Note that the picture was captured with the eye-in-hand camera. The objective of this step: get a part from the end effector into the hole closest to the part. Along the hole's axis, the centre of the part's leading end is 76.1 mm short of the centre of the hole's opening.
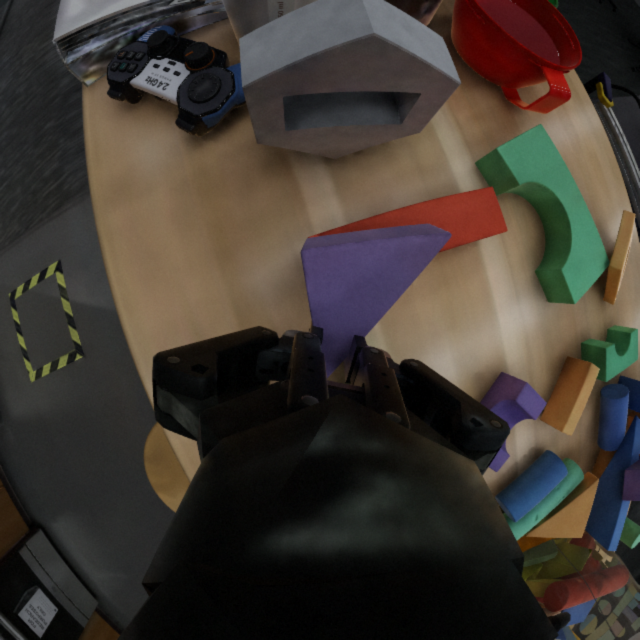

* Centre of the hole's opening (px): (349, 110)
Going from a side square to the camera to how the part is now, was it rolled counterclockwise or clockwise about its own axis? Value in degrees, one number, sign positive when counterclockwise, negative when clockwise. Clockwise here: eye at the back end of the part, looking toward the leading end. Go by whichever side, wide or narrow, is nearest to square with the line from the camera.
-6.3
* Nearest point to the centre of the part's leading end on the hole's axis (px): (373, 233)
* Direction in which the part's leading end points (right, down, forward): [-0.15, -0.91, -0.39]
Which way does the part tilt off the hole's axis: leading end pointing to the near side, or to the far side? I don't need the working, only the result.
Near side
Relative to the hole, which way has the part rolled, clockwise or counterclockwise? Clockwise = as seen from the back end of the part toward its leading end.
Counterclockwise
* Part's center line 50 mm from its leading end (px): (381, 319)
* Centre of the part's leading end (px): (372, 233)
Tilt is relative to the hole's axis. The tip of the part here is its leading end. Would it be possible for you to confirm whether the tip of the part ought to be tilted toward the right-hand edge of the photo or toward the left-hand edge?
It ought to be tilted toward the left-hand edge.
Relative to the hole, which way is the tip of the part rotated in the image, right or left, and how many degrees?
Right, 2.1 degrees
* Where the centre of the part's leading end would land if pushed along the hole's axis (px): (349, 110)
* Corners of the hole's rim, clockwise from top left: (282, 96), (422, 93), (401, 124), (285, 131)
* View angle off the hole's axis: 59.2 deg
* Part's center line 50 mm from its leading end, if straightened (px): (385, 327)
